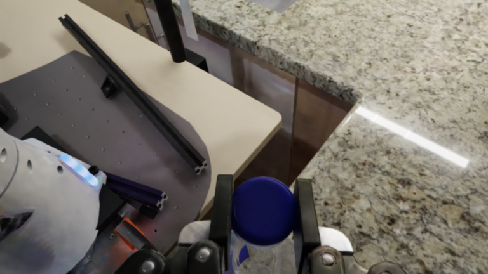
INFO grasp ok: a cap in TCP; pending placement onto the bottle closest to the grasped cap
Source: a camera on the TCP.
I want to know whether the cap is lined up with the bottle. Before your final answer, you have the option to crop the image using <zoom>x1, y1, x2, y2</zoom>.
<zoom>200, 154, 320, 274</zoom>
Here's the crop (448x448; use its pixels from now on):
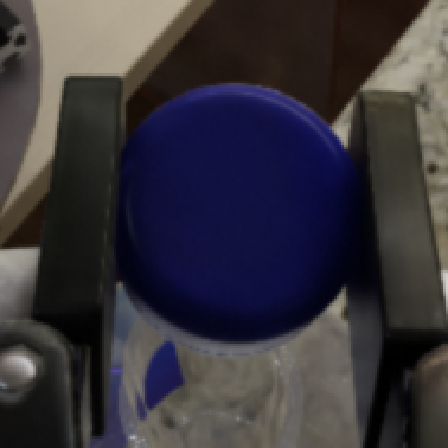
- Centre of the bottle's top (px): (205, 362)
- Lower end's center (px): (227, 238)
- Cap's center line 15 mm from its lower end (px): (233, 214)
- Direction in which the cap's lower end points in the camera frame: [0.00, 0.42, 0.91]
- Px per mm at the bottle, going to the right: 6.6
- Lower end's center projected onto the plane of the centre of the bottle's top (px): (235, 312)
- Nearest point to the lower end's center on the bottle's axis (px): (191, 295)

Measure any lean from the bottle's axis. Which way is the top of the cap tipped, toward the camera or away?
toward

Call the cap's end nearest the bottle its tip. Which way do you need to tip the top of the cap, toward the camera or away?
away

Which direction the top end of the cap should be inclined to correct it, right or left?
It should be inclined to the left.

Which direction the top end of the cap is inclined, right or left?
It is inclined to the right.

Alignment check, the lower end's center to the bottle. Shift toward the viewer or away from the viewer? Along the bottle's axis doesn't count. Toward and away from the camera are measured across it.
Toward

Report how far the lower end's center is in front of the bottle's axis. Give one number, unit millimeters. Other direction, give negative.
-7

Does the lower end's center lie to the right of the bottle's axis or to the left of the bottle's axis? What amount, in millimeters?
6 mm right
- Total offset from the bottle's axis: 9 mm
